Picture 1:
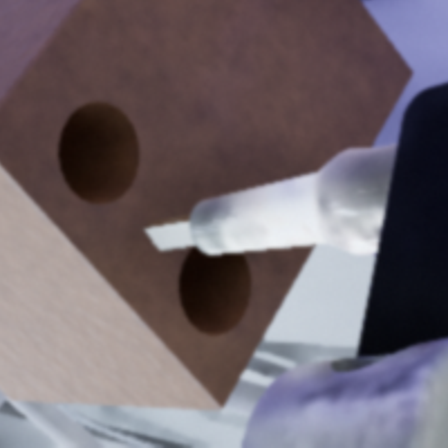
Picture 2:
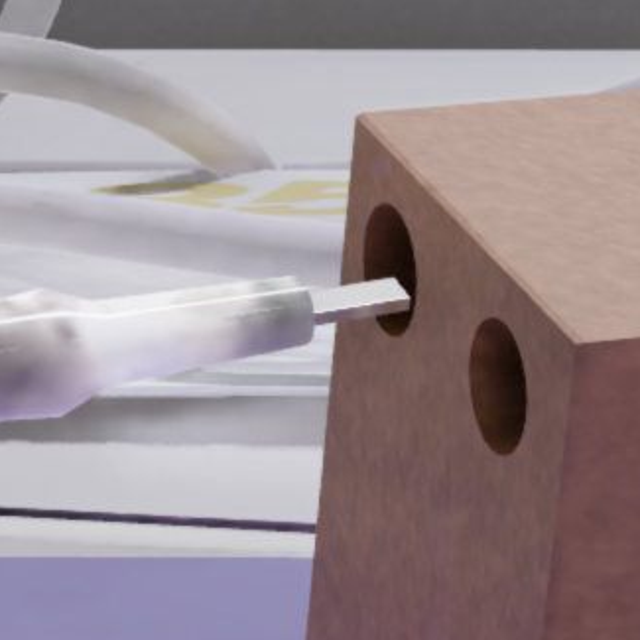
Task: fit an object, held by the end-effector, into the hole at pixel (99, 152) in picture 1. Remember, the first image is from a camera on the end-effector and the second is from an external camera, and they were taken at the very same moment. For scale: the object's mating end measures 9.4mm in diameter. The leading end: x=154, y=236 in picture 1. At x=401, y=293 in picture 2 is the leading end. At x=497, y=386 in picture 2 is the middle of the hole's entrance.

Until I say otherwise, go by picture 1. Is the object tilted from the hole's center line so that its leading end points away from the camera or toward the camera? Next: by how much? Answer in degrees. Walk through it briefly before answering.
If it were straight, the object would be seen about 40° from end-on
It's seen about 39° from end-on
Its tail end leans 40 - 39 = 1° toward the camera, so its leading end points away from the camera
Answer: away, 1°
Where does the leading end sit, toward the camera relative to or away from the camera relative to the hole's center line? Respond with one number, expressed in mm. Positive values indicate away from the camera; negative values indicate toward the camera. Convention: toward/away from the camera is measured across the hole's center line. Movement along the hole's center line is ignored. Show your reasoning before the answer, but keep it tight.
Picture 1: leading end at x=154, y=236, hole at x=99, y=152
Picture 2: leading end at x=401, y=293, hole at x=497, y=386
Let g be the gap along the axis, d the offset away from picture 1's camera, and s the offset downward in picture 1
s ≈ 8.7 mm
In picture 1 it looks 4.6 mm out along the axis: 0.62 g + 0.78 d - 0.03 s = 4.6
In picture 2 it looks 6.4 mm out along the axis: 0.92 g + 0.38 d + 0.12 s = 6.4
Solving: g = 4.8 mm, d = 2.4 mm
Answer: 2.4
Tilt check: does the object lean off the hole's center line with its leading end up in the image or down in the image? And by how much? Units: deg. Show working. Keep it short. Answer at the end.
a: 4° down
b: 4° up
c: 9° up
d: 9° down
Leading end at x=154, y=236
30 mm back along its center line: x=371, y=199
If it were straight, that would be at x=377, y=224
The difference has a component of 25.6 px up in the image
At about 11.59 px/mm, that's 25.6 / 11.59 = 2.2 mm
Its tail end leans asin(2.2 / 30) = 4° that way, so its leading end points down in the image
Answer: a
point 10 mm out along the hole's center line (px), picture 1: x=164, y=145
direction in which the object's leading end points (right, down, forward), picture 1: [-0.72, 0.23, 0.65]
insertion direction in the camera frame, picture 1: [-0.74, 0.16, 0.65]
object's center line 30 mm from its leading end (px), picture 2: x=29, y=356
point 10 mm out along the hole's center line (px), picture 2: x=372, y=399
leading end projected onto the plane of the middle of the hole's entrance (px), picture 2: x=461, y=287
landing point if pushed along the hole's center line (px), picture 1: x=123, y=238
